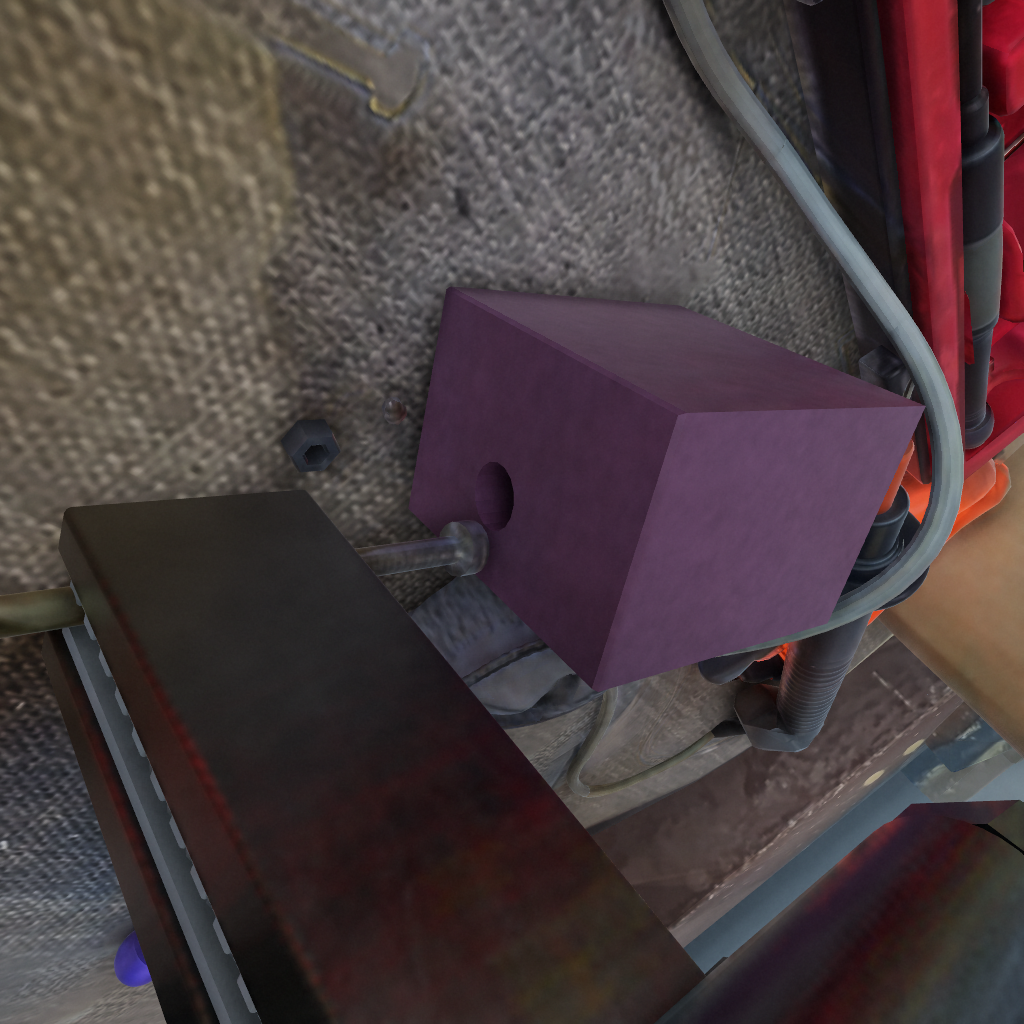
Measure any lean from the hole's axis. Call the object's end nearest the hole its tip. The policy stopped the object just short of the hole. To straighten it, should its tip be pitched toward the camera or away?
Its tip should be pitched toward the camera.

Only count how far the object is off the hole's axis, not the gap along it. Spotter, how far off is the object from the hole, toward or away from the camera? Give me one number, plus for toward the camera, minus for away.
-5 mm

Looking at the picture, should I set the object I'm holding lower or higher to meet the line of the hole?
higher

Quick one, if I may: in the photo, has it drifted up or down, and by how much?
Down, 6 mm
